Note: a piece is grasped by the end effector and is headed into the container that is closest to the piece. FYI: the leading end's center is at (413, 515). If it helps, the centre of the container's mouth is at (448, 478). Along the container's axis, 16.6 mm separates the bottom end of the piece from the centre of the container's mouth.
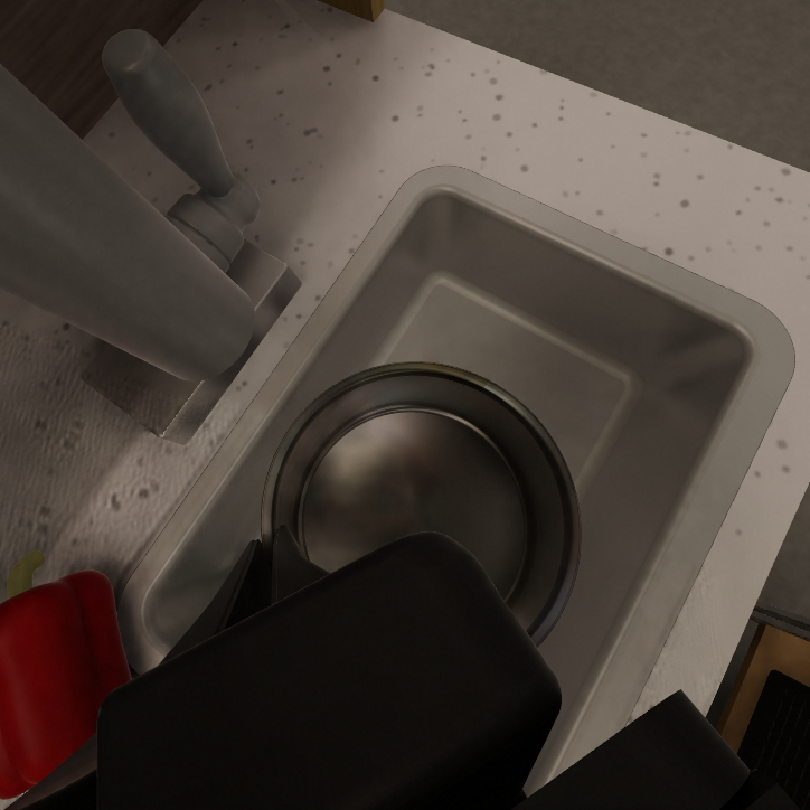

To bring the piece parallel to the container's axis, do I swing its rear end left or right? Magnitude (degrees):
Left, 6°

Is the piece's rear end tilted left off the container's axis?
No

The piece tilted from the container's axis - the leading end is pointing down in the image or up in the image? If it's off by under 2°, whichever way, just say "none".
Down

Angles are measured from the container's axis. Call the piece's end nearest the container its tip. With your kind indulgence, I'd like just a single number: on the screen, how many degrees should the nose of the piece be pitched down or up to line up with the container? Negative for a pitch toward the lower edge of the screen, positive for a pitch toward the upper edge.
+10°

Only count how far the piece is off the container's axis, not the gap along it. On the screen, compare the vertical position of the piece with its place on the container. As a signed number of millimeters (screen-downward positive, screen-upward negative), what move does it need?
-13 mm

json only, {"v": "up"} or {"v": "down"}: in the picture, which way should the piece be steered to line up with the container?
{"v": "up"}
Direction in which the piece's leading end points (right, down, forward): [0.00, 0.41, 0.91]
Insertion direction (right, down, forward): [0.11, 0.24, 0.97]
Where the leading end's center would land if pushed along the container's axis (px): (414, 512)
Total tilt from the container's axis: 12°
